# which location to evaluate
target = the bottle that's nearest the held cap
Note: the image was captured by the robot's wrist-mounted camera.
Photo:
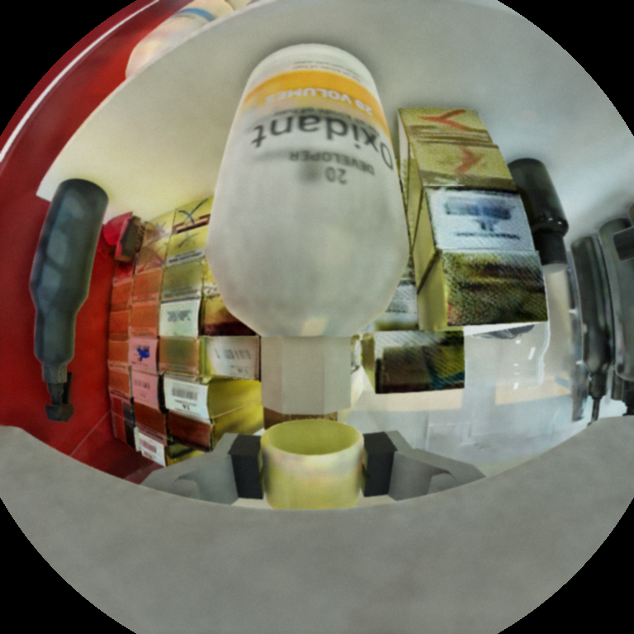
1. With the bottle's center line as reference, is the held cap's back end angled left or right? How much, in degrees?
right, 0.1°

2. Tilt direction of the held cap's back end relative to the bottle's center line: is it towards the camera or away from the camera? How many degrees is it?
away, 2.9°

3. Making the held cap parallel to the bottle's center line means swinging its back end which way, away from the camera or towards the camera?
towards

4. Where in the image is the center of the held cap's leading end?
[312, 434]

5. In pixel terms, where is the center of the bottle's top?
[307, 403]

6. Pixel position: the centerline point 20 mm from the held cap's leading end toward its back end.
[312, 483]

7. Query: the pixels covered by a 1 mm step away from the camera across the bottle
0.7

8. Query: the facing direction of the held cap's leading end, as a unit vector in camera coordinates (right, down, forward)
[0.00, -1.00, 0.07]

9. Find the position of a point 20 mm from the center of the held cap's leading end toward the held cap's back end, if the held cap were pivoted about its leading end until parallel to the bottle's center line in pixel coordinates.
[312, 485]

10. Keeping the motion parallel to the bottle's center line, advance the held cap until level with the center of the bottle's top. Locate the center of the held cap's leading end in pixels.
[312, 402]
